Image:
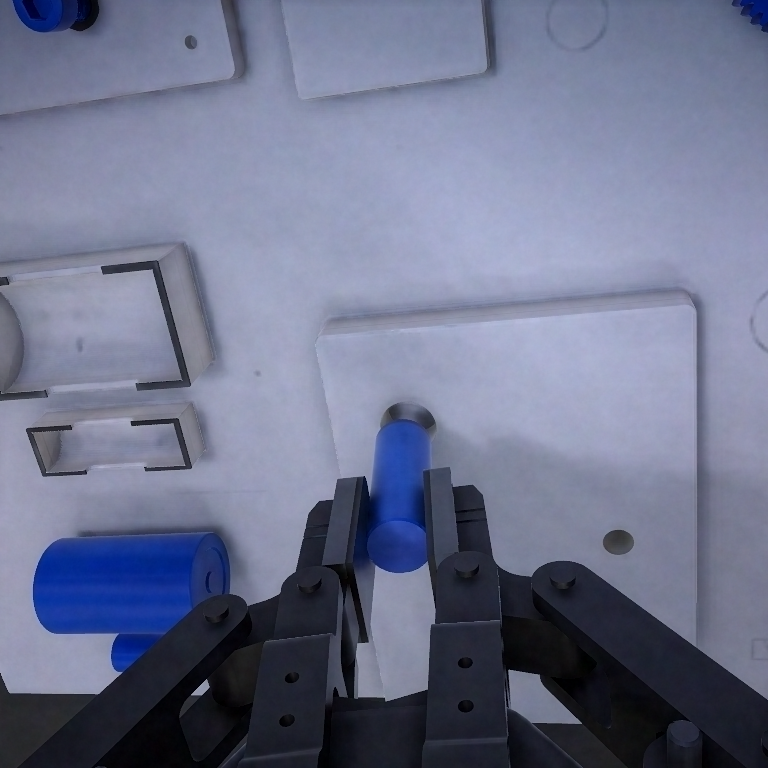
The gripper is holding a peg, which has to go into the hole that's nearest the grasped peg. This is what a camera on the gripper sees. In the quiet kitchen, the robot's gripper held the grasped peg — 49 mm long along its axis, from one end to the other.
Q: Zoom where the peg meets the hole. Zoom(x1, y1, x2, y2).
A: zoom(280, 330, 480, 530)
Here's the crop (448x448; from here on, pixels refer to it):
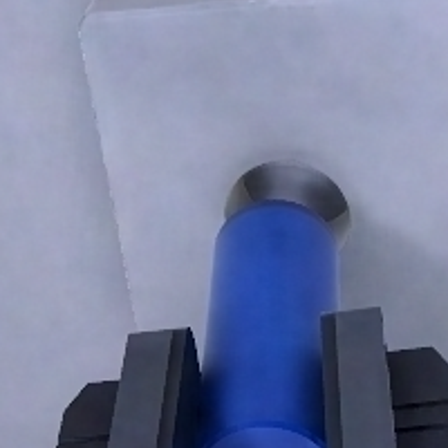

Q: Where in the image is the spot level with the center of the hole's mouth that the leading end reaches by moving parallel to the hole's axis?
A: (286, 219)

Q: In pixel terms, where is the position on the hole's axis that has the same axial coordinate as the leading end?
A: (277, 252)

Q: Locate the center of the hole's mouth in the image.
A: (287, 218)

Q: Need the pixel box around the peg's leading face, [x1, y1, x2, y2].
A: [213, 197, 338, 306]

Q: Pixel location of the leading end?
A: (276, 253)

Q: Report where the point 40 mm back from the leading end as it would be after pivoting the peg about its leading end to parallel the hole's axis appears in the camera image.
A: (223, 427)

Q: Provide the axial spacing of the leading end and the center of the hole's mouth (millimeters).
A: 9.3 mm

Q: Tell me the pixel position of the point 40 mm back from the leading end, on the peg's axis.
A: (269, 433)

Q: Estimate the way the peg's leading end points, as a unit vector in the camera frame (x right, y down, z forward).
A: [0.04, -0.43, 0.90]

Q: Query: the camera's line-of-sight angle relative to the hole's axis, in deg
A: 29°

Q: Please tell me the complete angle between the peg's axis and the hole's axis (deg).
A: 7°
